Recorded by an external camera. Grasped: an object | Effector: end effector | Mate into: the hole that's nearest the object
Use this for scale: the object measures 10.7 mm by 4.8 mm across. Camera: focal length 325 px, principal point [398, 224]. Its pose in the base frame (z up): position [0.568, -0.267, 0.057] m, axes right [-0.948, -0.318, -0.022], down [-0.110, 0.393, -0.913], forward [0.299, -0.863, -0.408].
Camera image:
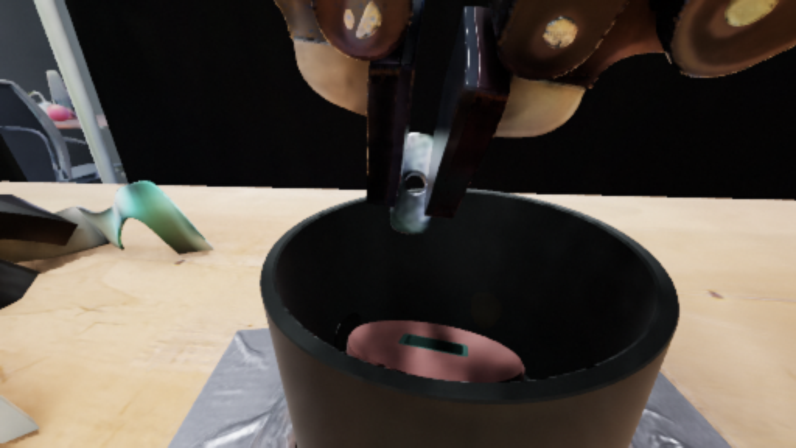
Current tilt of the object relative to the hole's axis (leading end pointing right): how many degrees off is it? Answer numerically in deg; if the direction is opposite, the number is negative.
-1

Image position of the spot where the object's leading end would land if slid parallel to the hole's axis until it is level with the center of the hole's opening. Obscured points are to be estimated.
[394, 335]

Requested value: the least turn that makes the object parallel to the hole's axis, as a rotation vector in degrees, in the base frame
[-1, 0, 0]

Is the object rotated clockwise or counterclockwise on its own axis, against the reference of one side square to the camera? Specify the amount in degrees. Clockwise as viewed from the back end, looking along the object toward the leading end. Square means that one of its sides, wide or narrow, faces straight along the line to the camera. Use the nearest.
counterclockwise, 2°

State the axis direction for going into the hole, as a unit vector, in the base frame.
[0.00, 0.47, -0.88]

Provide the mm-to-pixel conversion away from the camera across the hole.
1.3

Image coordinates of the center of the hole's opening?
[433, 344]

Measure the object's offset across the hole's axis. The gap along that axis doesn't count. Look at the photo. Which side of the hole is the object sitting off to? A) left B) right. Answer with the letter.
A

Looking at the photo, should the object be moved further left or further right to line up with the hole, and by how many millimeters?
Further right, 9.9 mm

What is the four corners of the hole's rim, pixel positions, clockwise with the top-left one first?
[408, 334], [462, 344], [462, 355], [403, 343]

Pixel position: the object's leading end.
[407, 233]

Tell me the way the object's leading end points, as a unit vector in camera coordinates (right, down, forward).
[-0.14, 0.99, -0.06]

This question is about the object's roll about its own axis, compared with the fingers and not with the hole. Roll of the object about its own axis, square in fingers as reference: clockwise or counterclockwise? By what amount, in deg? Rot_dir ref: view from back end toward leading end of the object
clockwise, 1°

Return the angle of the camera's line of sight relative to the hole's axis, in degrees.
73°

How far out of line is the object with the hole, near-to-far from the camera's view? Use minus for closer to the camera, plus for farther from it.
+1.9 mm

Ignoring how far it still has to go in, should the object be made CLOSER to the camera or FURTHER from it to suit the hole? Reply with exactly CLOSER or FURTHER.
CLOSER

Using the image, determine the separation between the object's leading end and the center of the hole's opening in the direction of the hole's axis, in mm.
26.2 mm

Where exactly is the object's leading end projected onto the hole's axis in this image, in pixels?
[446, 238]

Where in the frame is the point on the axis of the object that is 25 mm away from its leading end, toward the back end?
[421, 139]
